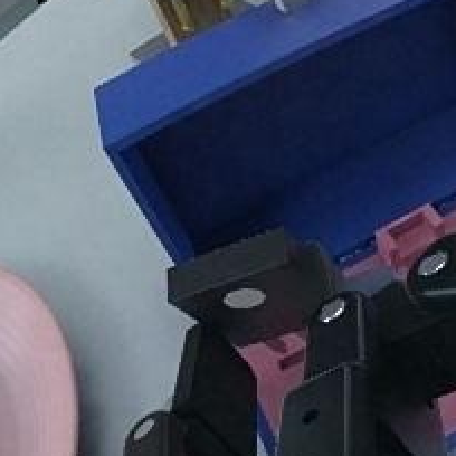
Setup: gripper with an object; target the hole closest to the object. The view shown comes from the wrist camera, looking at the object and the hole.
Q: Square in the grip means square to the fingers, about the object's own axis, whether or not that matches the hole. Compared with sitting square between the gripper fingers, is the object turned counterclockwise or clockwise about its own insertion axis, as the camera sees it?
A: Clockwise

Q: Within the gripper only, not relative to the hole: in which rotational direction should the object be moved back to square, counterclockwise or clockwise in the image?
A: Counterclockwise

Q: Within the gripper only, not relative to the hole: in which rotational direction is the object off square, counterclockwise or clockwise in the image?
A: Clockwise

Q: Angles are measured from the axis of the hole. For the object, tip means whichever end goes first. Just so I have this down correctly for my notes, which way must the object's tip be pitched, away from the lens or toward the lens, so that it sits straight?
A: Toward

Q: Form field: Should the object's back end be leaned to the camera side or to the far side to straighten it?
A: The back end should be leaned 5° to the far side.

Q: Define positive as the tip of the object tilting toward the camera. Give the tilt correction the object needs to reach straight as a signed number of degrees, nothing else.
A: 5

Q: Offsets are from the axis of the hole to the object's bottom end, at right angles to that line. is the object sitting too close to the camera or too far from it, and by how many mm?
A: too close to the camera, 1.6 mm

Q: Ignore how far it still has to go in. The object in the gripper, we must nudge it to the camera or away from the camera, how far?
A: Away from the camera, 1.6 mm.

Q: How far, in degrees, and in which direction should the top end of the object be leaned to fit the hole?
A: 12° to the right

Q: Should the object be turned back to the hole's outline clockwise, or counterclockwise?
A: counterclockwise
